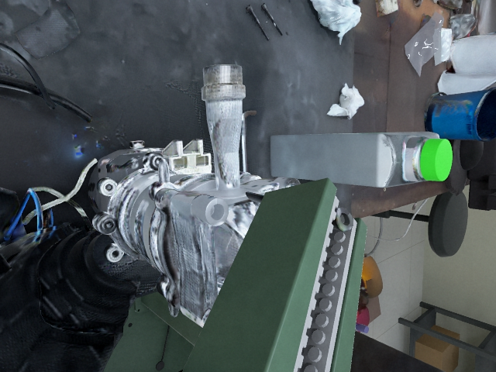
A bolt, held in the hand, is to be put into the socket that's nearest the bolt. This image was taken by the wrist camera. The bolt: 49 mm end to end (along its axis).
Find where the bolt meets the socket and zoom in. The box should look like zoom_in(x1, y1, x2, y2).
zoom_in(170, 150, 270, 250)
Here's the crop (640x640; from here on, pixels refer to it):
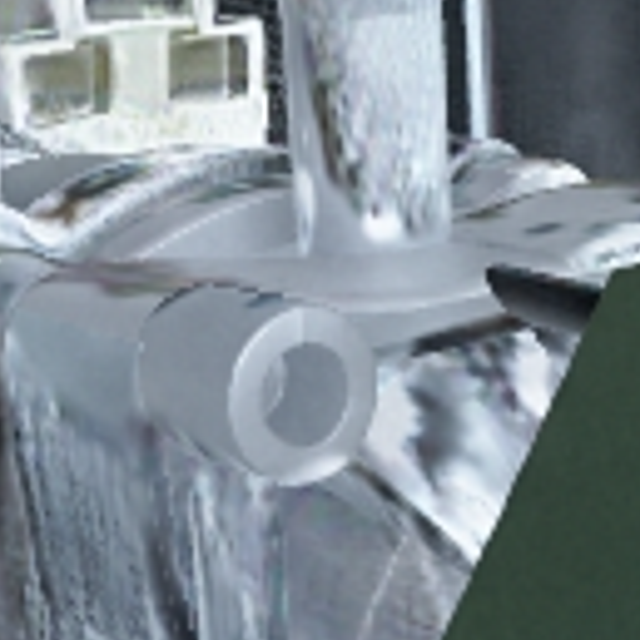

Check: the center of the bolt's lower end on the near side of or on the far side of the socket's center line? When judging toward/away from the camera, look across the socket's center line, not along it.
Far side

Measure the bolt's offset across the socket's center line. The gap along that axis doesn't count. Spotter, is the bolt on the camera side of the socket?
No

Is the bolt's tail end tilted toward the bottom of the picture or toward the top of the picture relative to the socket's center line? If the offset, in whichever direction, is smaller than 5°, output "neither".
neither

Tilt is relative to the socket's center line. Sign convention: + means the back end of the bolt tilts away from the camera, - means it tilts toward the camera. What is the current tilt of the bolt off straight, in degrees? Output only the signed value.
-7

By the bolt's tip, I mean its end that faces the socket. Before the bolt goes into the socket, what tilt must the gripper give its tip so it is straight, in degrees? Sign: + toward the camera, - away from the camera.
+7°

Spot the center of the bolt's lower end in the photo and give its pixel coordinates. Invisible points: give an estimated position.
(510,293)

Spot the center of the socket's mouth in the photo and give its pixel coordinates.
(307,395)

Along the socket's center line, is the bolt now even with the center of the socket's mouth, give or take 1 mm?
No

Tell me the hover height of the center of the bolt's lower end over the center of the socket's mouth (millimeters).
8.6

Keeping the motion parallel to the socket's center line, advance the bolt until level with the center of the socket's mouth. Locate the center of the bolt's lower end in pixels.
(425,278)

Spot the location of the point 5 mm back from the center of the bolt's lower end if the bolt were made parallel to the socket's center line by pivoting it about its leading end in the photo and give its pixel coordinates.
(564,303)
